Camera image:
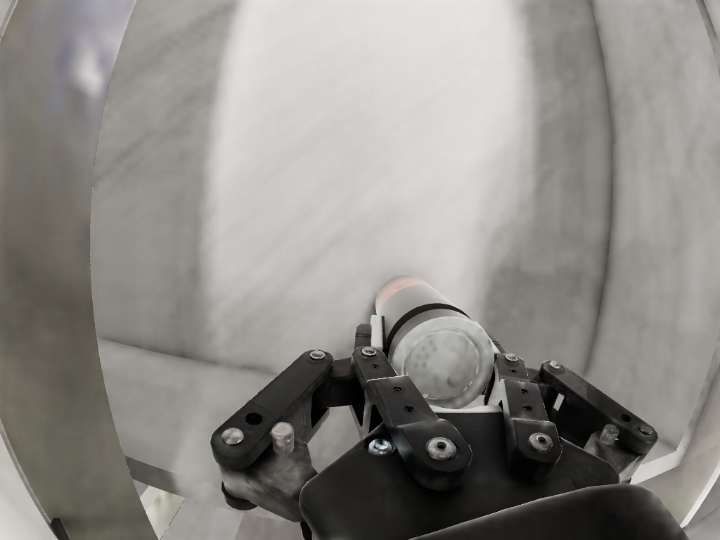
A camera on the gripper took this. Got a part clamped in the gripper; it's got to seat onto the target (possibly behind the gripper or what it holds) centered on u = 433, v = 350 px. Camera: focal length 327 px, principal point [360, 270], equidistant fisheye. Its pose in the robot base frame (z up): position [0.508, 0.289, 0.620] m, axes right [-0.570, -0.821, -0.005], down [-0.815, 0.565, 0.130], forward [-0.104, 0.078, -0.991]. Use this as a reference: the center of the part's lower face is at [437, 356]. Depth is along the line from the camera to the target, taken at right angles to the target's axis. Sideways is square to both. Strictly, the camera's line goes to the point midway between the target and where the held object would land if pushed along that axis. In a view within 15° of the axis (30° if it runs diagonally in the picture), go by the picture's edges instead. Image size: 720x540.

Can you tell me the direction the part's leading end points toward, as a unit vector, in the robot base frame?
[-0.01, -0.01, -1.00]

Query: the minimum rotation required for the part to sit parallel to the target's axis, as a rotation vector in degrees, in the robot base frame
[0, -1, 0]

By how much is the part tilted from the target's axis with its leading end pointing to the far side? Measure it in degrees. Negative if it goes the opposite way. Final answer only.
+1

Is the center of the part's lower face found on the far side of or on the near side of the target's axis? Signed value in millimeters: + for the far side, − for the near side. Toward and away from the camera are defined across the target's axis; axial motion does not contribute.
+2.1

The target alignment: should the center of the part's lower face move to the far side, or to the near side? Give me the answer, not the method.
near side

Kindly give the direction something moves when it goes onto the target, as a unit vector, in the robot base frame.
[0.00, 0.00, -1.00]
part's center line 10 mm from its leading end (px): [442, 366]
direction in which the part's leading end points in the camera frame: [0.02, -0.12, 0.99]
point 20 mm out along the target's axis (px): [444, 370]
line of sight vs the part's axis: 26°
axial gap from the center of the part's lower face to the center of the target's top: 2.9 mm
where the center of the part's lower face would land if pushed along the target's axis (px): [435, 353]
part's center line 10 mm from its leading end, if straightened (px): [443, 366]
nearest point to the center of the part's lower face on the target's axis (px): [434, 352]
